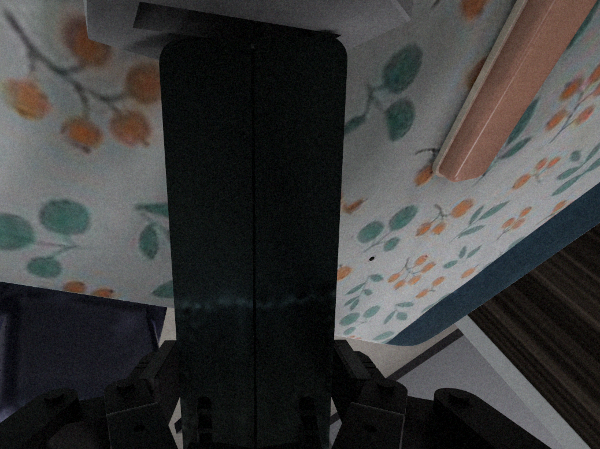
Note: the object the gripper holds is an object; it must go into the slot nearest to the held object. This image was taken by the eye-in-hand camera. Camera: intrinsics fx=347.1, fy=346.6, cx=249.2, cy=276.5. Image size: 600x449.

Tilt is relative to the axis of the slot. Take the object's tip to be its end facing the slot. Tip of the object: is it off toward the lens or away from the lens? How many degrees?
Away from the lens, 4°
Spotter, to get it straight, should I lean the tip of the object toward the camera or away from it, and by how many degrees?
Toward the camera, 4°
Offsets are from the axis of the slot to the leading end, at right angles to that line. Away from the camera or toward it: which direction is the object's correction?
Toward the camera.
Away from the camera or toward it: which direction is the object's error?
Away from the camera.
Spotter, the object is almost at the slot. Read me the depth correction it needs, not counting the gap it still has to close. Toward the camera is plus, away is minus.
+7 mm
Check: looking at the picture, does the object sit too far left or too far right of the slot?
Too far right
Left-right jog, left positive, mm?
4 mm
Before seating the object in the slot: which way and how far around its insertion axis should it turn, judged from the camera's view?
clockwise 25°
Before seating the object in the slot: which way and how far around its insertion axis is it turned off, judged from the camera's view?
counterclockwise 25°
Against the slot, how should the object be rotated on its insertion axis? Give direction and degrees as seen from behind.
Clockwise 25°
